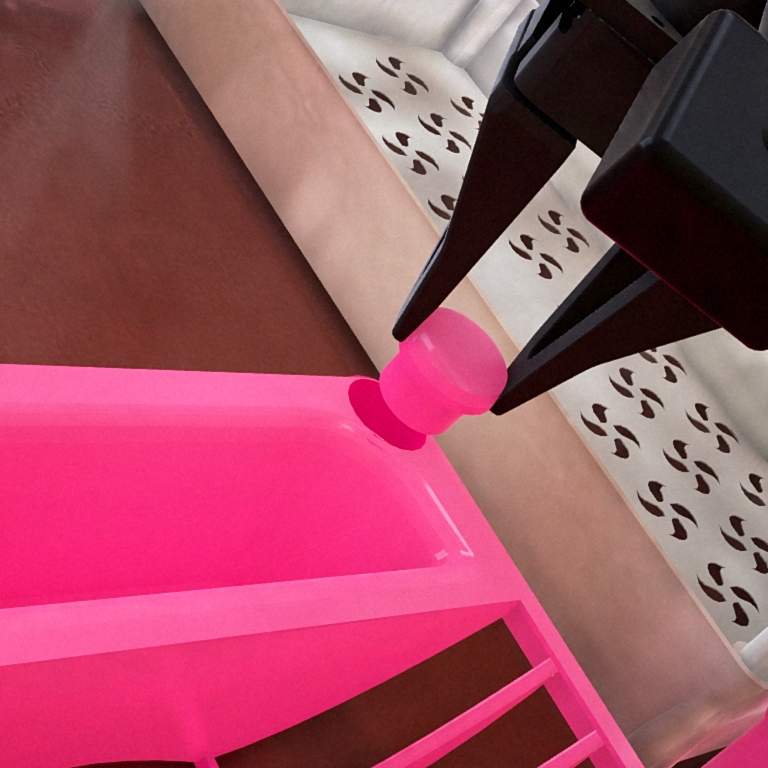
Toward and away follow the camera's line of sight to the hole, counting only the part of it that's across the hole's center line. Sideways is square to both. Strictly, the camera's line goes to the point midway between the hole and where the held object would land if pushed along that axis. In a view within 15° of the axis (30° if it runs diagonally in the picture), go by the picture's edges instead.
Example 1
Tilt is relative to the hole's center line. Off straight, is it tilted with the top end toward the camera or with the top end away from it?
Top toward

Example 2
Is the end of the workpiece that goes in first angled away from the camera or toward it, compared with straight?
away

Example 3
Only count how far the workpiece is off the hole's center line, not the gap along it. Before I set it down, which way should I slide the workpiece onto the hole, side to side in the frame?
Left

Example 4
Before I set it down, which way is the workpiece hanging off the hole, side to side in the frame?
Right

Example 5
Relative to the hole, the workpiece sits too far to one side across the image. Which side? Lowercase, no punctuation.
right
